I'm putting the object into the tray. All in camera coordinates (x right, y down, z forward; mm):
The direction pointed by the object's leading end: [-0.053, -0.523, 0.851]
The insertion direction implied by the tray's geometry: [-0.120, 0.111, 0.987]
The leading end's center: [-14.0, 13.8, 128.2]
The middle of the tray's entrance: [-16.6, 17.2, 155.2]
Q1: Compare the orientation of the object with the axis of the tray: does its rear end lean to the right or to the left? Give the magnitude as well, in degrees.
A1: 2 degrees left
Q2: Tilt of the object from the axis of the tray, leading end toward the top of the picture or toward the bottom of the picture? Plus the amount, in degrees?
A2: 38 degrees up
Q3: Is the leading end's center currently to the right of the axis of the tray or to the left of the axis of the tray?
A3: left
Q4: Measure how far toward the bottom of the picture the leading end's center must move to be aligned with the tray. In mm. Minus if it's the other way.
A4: +0.3
